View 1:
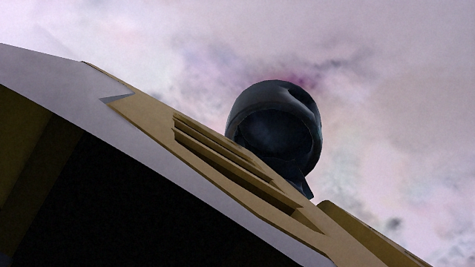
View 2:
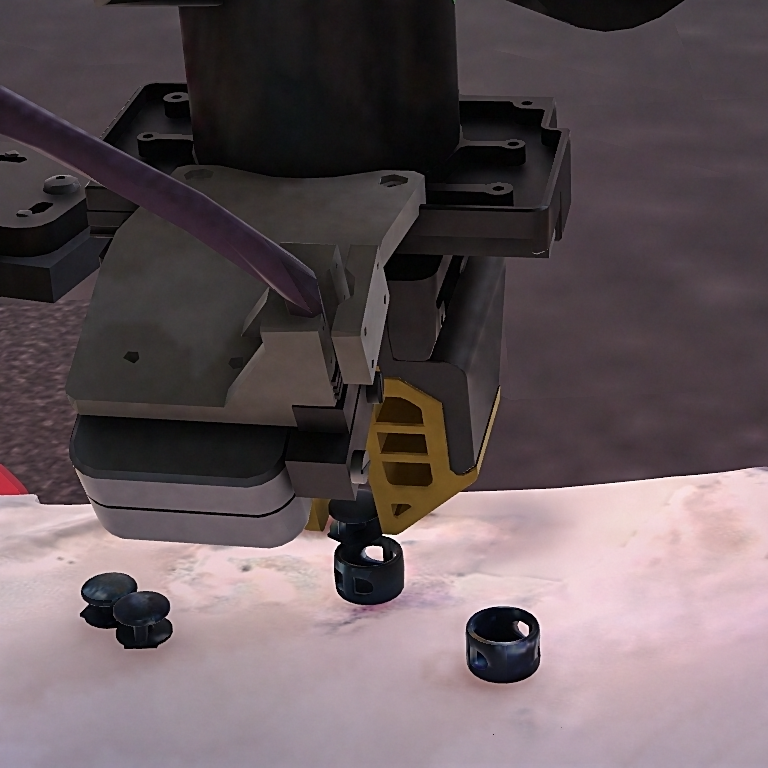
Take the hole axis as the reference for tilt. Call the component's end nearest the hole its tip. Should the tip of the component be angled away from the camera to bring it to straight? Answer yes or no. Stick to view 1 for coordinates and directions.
no
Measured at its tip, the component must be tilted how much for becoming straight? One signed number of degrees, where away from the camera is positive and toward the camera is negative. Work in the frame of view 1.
-3°
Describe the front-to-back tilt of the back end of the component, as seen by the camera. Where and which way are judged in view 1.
Leaning toward the camera
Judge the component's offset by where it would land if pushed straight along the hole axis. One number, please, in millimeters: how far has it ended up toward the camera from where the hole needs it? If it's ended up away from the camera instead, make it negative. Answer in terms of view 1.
-7.7 mm
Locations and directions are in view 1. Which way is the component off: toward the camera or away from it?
Away from the camera, 7.7 mm.
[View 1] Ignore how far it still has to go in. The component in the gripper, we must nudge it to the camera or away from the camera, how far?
To the camera, 7.7 mm.
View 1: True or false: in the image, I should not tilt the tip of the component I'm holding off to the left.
True
